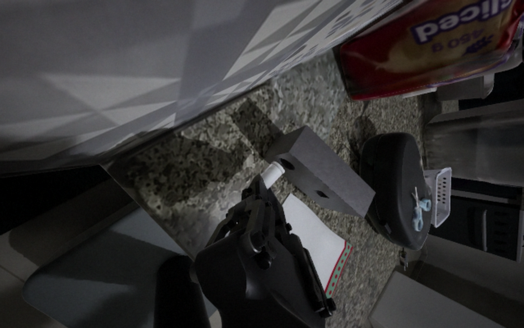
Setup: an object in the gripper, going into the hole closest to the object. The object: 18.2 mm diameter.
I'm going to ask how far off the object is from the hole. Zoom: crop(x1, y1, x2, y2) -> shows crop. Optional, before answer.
crop(240, 110, 340, 210)
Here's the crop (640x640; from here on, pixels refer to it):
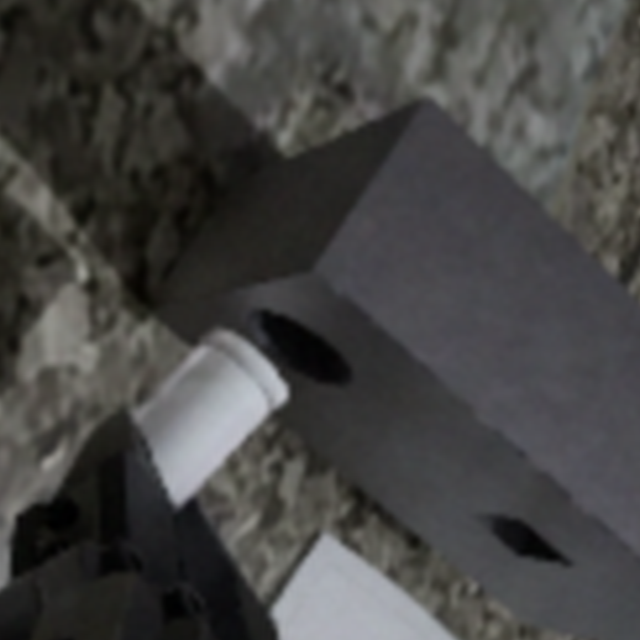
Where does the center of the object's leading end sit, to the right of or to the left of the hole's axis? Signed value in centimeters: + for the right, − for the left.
-0.57
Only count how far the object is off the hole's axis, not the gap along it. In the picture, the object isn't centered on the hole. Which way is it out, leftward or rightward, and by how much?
Leftward, 5.7 mm
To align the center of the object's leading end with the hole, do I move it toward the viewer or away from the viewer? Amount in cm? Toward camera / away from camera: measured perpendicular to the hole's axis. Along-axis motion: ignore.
Hard to tell from this view: probably between 0.50 cm toward and 0.80 cm away. I'd look again from closer, or from another side.
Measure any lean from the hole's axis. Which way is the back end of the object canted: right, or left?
It's canted left.
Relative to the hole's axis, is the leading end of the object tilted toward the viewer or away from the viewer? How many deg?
3 deg toward
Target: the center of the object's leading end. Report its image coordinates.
(250, 361)
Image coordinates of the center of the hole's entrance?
(297, 347)
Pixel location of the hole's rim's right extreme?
(350, 382)
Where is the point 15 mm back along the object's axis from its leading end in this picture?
(193, 421)
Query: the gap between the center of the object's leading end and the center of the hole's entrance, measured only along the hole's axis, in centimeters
0.78
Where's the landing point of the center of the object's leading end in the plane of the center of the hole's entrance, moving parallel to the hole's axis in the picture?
(273, 327)
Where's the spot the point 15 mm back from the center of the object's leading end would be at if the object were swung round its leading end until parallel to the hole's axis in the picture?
(205, 429)
